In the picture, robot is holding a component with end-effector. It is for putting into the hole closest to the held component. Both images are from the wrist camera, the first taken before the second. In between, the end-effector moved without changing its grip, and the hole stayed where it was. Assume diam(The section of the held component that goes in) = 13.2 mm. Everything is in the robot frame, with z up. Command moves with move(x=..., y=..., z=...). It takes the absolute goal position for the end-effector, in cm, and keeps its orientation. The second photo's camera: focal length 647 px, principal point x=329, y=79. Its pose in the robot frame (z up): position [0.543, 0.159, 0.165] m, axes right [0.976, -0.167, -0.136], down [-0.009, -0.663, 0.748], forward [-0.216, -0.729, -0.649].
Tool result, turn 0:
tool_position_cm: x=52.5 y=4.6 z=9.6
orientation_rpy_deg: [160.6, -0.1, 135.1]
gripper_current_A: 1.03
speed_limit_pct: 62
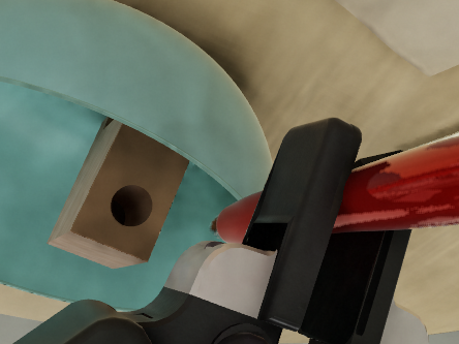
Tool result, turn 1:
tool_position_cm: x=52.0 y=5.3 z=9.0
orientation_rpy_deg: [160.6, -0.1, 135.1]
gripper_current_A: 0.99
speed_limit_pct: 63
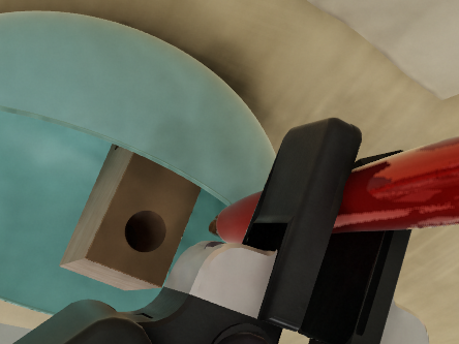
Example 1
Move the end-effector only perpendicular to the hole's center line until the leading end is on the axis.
move(x=51.6, y=5.7, z=8.8)
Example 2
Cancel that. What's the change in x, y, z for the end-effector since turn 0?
x=-0.5 y=0.7 z=-0.6
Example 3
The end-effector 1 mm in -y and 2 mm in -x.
move(x=51.8, y=5.2, z=9.0)
